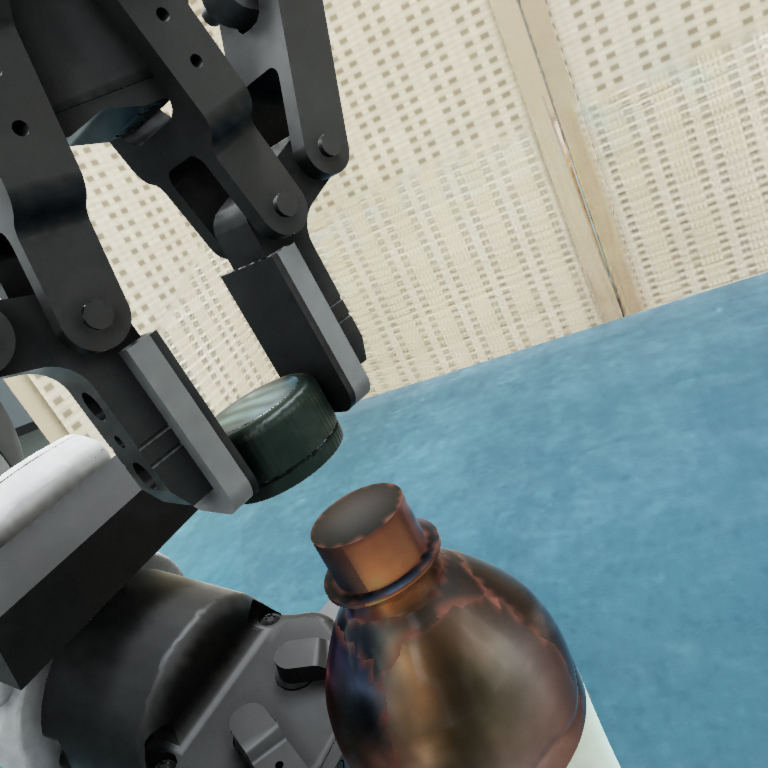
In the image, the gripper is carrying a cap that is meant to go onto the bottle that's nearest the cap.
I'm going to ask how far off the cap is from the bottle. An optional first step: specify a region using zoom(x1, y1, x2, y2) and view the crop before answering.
zoom(150, 360, 480, 690)
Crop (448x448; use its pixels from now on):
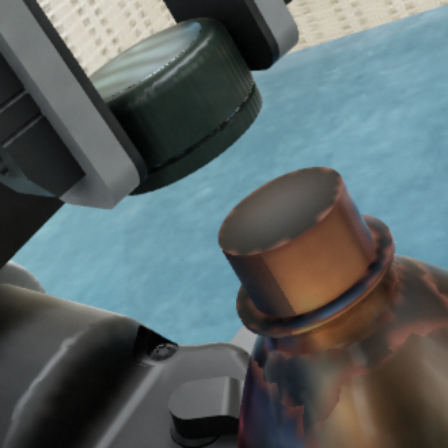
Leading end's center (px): (187, 141)
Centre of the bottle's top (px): (279, 208)
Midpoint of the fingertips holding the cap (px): (162, 86)
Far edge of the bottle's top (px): (264, 184)
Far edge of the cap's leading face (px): (176, 117)
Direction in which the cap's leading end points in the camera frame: [0.46, 0.83, 0.30]
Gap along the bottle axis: 24 mm
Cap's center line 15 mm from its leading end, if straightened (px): (143, 64)
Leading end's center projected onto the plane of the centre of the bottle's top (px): (251, 252)
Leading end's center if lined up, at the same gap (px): (220, 101)

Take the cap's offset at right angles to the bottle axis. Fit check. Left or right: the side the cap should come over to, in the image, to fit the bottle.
Right

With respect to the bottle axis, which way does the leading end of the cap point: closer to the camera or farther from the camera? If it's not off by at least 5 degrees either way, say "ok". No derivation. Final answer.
ok

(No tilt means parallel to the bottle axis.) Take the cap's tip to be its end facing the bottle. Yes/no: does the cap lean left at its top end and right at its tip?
yes

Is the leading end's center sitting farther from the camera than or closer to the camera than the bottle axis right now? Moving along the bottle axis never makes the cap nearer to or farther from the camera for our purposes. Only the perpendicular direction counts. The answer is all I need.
Closer

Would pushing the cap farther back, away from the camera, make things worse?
No
